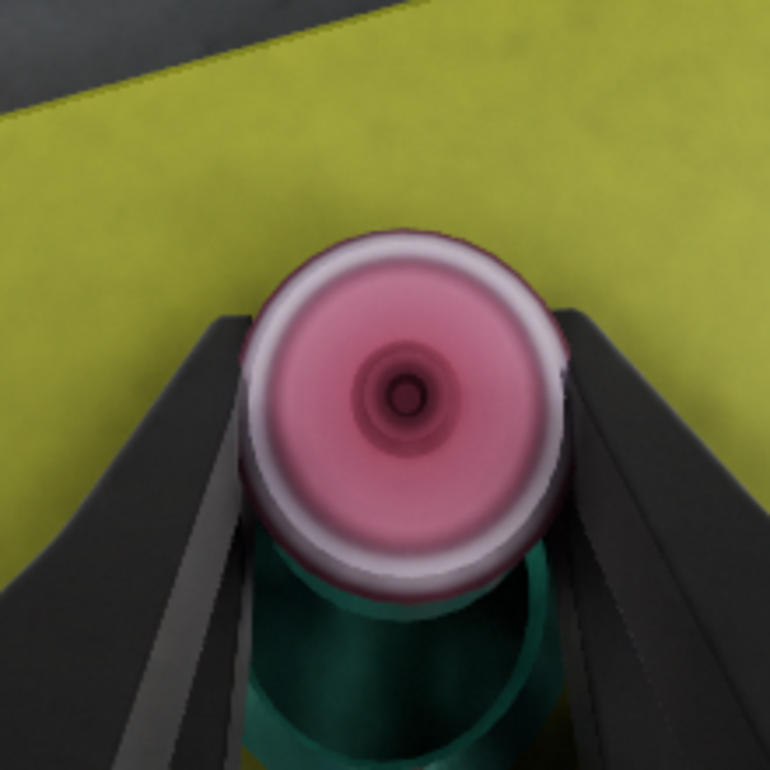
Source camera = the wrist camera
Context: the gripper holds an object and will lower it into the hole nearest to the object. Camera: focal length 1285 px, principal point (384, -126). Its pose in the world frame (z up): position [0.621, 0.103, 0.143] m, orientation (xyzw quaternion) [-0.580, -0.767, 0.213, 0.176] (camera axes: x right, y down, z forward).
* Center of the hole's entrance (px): (386, 574)
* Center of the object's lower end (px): (400, 447)
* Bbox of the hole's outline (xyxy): [225, 404, 547, 769]
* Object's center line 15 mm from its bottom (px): (404, 411)
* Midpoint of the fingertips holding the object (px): (399, 370)
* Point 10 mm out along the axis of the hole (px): (390, 565)
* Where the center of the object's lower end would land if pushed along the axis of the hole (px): (399, 451)
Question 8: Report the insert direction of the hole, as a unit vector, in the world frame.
[0.00, 0.00, -1.00]
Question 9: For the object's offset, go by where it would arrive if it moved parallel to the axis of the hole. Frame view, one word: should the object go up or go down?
down
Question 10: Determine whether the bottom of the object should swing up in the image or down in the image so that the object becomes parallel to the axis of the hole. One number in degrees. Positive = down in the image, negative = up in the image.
-1.2
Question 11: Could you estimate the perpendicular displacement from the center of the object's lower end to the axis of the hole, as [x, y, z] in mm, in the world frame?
[9.3, 1.4, 0.0]
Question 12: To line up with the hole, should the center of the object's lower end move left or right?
Left
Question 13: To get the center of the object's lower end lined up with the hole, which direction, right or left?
Left
